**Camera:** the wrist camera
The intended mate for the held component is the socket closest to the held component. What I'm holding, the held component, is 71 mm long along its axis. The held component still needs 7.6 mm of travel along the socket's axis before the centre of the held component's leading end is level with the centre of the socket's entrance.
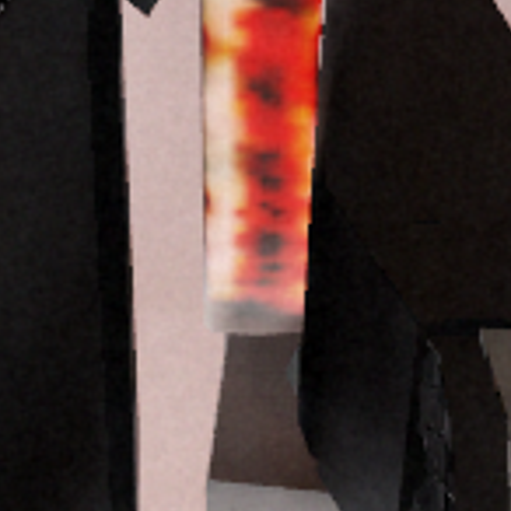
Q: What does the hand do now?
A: Tilt the held component's back end 8 degrees towards the camera, pivoting on its leading end. Move the held component 7.1 mm right and 1.8 mm away from the camera. Then push it straight in.
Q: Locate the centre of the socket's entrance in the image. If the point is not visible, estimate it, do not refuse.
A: (369, 373)
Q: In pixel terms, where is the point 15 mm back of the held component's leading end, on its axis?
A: (259, 158)
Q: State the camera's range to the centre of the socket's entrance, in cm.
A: 15.3 cm
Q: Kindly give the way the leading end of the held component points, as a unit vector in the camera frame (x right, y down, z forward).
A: [0.02, 0.70, 0.71]
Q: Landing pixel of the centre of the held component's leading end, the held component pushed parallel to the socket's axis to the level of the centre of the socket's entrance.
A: (257, 392)
